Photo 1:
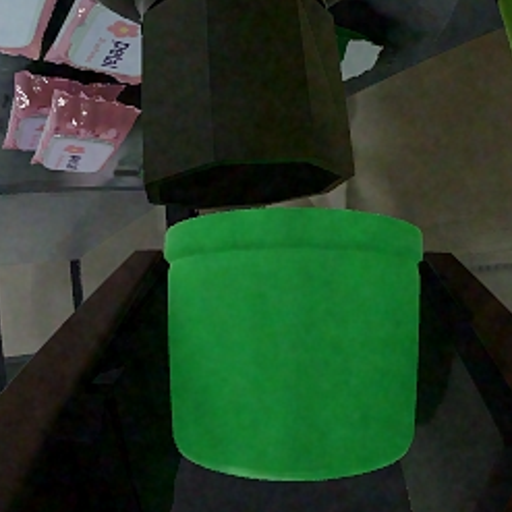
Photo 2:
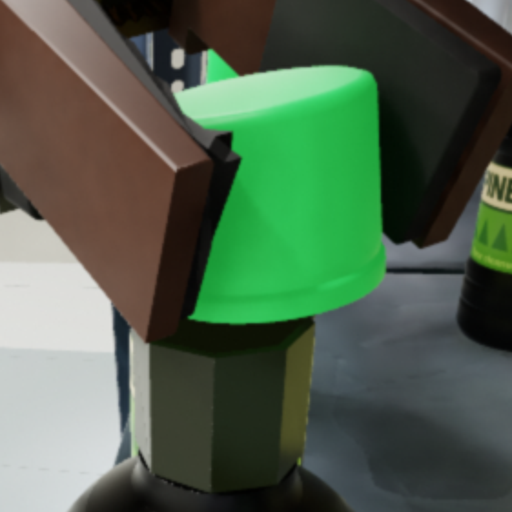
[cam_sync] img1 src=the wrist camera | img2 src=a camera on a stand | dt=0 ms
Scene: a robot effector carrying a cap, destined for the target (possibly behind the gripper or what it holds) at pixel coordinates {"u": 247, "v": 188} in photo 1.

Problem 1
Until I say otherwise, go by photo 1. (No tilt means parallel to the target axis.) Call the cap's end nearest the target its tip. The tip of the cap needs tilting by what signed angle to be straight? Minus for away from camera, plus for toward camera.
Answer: +3.7°
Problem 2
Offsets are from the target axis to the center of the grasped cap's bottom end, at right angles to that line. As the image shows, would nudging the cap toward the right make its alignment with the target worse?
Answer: Yes
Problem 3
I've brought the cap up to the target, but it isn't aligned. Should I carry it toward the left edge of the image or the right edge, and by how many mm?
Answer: The left edge, 4.8 mm
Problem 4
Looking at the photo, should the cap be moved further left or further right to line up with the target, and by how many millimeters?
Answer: Further left, 4.8 mm
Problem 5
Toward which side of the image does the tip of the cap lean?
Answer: Right
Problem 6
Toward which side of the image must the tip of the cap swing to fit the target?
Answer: Left
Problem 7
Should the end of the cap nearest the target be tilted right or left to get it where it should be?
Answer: left
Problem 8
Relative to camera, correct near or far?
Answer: Near
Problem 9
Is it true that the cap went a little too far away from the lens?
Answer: Yes
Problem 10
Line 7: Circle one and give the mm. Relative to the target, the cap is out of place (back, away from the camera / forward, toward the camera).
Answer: Back, away from the camera, 2.2 mm
